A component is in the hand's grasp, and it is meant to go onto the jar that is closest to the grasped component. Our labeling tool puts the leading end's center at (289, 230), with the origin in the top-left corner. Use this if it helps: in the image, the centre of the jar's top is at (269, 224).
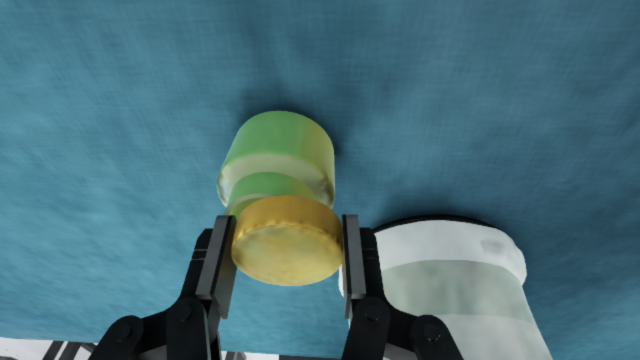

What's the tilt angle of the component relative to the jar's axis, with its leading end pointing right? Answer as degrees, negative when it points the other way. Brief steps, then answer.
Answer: Leading end at (289, 230)
10 mm back along its center line: (288, 249)
If it were straight, that would be at (287, 249)
The difference has a component of 1.4 px right
At about 2.34 px/mm, that's 1.4 / 2.34 = 0.6 mm
Its back end leans asin(0.6 / 10) = 3° that way, so its leading end points left
Final answer: -3
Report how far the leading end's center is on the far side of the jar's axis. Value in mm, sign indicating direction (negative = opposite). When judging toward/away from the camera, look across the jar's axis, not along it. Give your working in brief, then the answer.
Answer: Leading end at (289, 230), jar at (269, 224)
Gap along the axis ≈ 3.1 mm
Pushed straight on, it lands at (290, 224)
Its miss has a component of 3.1 px towards the camera
Scale that way ≈ 1.32 px/mm
Offset = 3.1 / 1.32 = 2.3 mm
Final answer: -2.3
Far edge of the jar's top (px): (266, 249)
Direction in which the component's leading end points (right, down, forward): [0.00, -0.70, 0.71]
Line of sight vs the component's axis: 53 deg
